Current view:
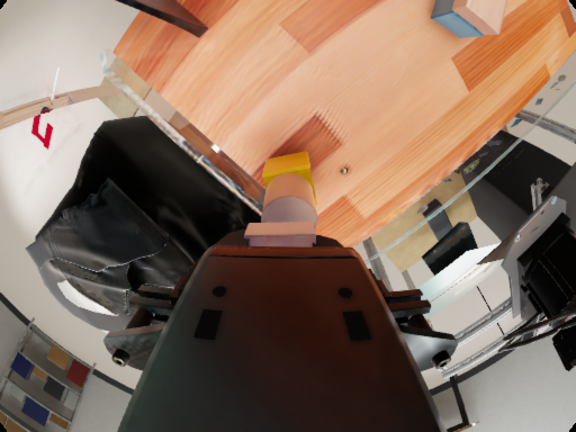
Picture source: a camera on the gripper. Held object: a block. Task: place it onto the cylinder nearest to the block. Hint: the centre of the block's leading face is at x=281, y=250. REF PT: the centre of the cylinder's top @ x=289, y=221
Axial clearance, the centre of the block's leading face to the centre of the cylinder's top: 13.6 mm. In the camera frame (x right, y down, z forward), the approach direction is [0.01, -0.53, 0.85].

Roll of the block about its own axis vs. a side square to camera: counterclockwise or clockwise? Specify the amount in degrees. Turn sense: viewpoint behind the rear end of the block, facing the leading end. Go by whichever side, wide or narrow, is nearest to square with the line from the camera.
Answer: counterclockwise, 4 deg

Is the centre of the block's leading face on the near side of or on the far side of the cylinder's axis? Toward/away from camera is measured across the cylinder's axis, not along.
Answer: far side

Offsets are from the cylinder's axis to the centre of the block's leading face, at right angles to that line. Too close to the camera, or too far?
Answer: Too far.

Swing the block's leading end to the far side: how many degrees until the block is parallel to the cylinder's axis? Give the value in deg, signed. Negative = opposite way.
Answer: -13

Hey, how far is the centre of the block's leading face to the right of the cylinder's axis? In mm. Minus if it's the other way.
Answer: -3.5
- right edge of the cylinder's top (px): x=317, y=222
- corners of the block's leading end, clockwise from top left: x=248, y=222, x=313, y=220, x=311, y=275, x=253, y=275
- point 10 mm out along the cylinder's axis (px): x=289, y=233
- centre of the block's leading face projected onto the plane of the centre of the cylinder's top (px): x=282, y=233
